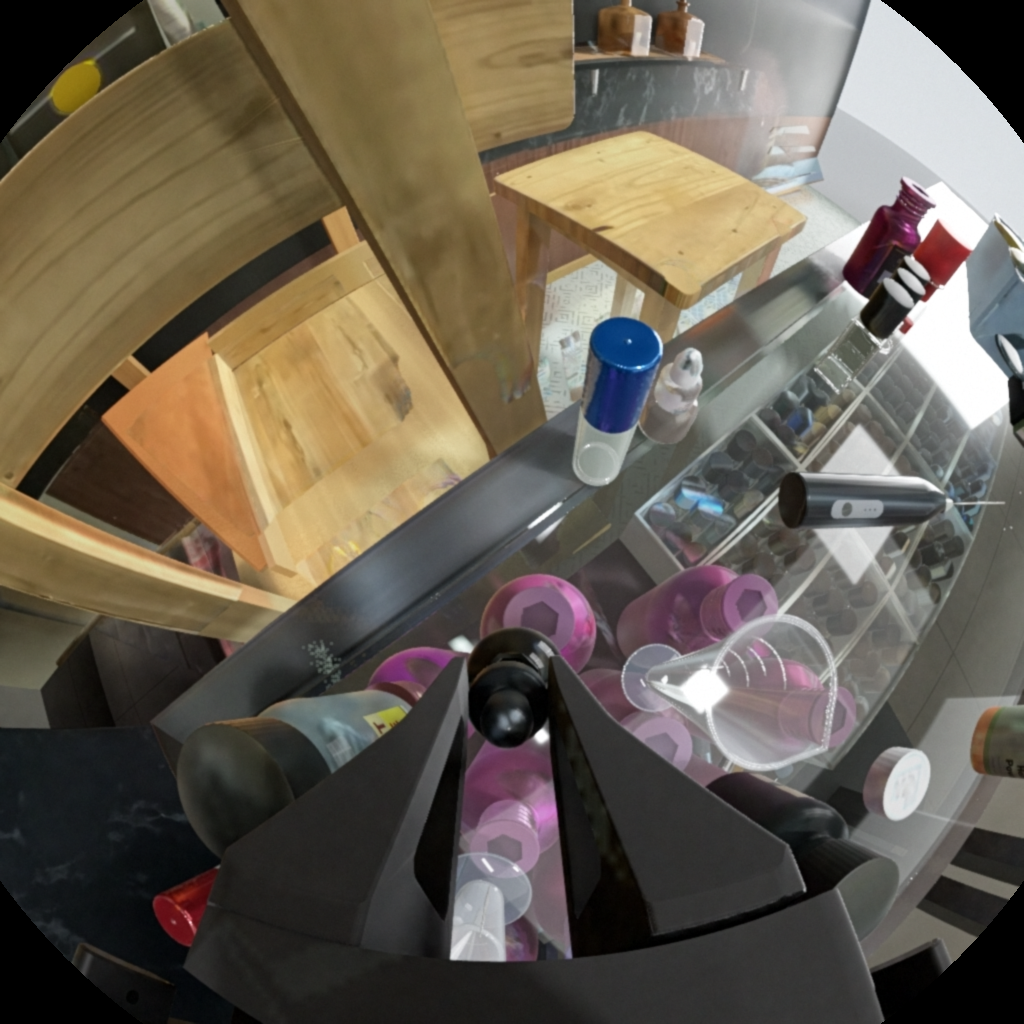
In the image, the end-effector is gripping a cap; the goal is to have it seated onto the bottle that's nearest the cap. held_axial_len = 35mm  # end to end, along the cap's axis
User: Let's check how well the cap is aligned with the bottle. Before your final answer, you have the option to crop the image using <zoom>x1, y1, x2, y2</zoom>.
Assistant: <zoom>400, 590, 570, 760</zoom>
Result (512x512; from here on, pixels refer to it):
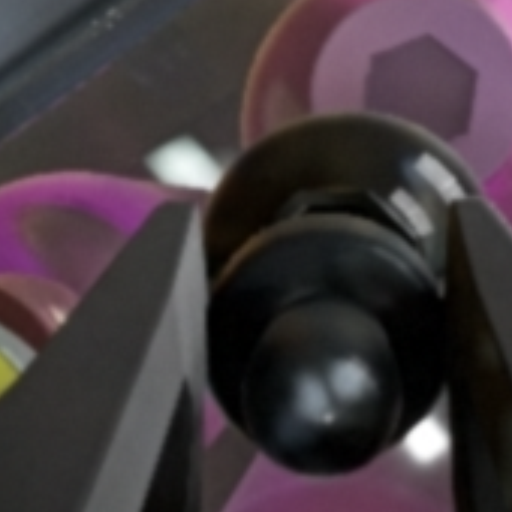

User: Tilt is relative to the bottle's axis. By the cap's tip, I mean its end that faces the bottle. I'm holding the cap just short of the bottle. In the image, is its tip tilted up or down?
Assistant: Up

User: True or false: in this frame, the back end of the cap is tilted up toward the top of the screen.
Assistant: False

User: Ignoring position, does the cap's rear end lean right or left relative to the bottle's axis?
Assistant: Right

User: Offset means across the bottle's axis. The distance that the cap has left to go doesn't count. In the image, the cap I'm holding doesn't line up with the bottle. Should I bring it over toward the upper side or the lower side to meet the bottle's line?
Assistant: upper

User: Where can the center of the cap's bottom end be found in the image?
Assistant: (326, 324)

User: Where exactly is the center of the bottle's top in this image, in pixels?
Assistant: (332, 272)

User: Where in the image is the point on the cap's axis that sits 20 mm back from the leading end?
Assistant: (323, 373)

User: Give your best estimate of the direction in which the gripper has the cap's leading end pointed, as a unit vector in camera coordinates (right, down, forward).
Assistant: [0.01, 0.22, 0.98]

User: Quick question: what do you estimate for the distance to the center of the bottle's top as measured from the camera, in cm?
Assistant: 12.8 cm

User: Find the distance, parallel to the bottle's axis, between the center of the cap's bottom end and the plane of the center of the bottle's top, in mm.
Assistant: Can't tell exactly from nearly end-on: roughly 0 to 11 mm. A side view would settle it.

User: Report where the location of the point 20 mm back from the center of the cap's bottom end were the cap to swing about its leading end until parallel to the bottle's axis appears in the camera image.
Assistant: (309, 346)

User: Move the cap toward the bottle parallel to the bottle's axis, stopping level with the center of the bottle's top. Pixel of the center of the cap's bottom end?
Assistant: (327, 322)
